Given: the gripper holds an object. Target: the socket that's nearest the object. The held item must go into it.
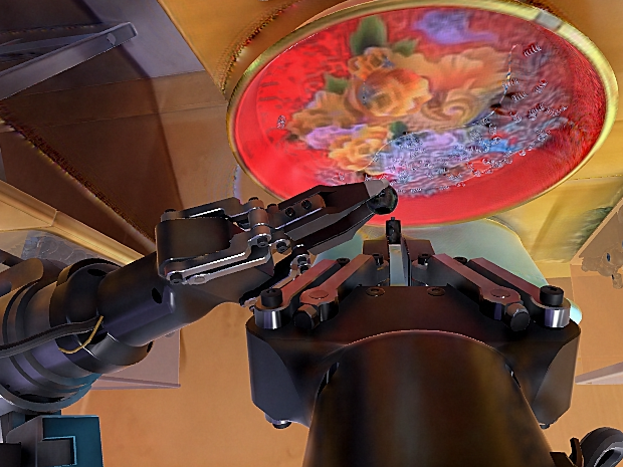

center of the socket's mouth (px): (382, 210)
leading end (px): (393, 216)
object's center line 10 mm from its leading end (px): (393, 235)
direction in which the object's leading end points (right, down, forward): [-0.01, -0.99, 0.16]
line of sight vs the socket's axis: 64 degrees
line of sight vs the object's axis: 82 degrees
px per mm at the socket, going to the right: 1.8
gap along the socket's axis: 5.2 mm
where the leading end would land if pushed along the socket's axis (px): (392, 208)
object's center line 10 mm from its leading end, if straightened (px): (393, 234)

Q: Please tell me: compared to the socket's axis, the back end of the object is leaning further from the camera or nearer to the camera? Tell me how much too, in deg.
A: 16 degrees further

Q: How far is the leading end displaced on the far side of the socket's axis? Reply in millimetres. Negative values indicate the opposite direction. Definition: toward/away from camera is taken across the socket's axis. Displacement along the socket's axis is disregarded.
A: -2.3

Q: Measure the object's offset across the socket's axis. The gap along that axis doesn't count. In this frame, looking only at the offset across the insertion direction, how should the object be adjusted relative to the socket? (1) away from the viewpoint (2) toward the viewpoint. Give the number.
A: 1

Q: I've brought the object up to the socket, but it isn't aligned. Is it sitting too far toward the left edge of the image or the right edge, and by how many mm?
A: The right edge, 5.7 mm

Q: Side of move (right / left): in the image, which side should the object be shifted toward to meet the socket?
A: Left
